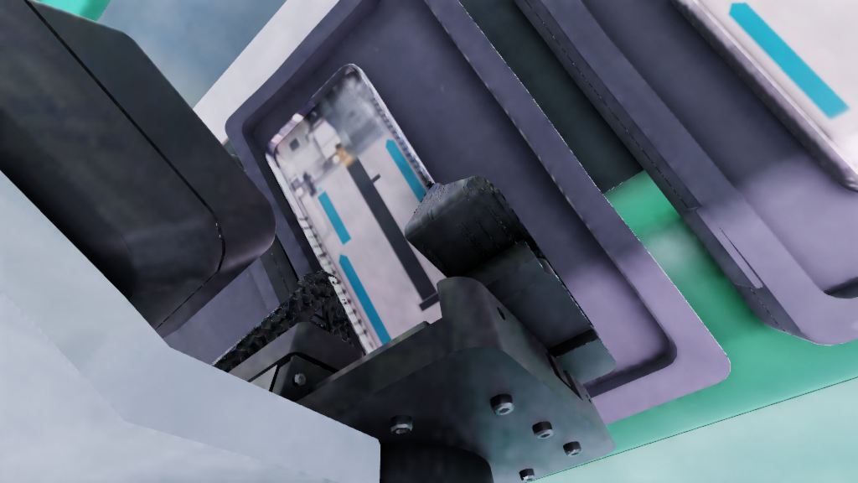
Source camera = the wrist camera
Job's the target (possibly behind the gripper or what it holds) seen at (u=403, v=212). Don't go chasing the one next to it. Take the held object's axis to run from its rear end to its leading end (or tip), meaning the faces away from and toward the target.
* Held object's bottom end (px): (381, 230)
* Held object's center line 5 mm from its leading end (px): (376, 230)
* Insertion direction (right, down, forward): [0.34, 0.00, 0.94]
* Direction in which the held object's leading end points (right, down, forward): [0.35, 0.00, 0.94]
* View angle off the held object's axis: 30°
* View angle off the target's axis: 25°
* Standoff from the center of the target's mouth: 2.4 mm
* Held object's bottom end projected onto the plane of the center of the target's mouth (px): (383, 230)
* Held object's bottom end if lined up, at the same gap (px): (401, 211)
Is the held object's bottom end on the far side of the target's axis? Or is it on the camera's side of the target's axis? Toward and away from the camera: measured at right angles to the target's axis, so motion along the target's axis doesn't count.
Far side
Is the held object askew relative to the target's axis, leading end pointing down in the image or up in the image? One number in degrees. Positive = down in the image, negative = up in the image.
0
